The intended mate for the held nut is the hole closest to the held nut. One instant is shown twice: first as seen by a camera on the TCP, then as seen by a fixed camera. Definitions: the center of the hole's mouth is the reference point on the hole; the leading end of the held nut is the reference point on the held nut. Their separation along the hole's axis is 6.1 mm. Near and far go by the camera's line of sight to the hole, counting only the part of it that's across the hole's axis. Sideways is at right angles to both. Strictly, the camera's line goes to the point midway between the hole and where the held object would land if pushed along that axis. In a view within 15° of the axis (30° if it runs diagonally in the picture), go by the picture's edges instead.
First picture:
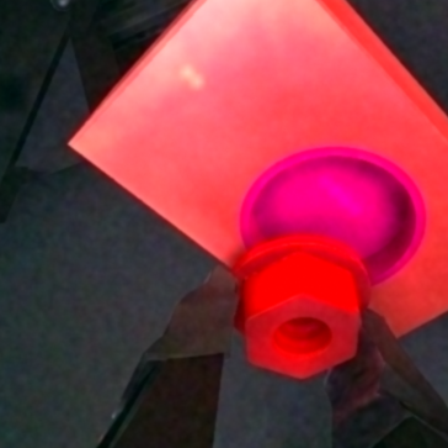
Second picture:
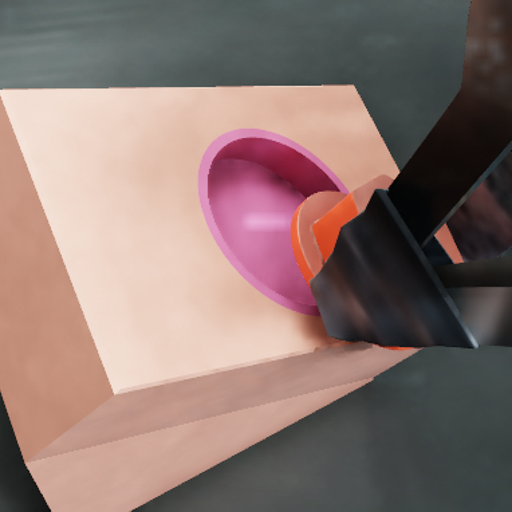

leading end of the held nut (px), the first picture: (296, 291)
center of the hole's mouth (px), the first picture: (331, 227)
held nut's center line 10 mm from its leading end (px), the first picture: (300, 325)
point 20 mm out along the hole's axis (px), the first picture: (336, 291)
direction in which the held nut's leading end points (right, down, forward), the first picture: [-0.05, -0.52, 0.85]
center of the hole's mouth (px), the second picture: (288, 218)
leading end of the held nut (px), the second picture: (361, 272)
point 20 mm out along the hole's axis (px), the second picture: (354, 165)
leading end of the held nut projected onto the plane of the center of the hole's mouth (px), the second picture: (340, 286)
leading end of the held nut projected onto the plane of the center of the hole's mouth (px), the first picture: (296, 273)
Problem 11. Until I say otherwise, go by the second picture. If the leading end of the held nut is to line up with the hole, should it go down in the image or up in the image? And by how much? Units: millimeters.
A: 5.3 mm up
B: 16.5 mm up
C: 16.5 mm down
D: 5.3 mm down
B
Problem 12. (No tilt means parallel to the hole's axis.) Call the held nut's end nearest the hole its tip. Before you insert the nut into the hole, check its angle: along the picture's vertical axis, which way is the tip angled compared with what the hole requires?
Down
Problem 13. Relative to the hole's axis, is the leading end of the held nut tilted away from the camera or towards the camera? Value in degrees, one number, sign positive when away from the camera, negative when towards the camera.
-5
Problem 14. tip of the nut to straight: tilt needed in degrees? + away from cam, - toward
+5°
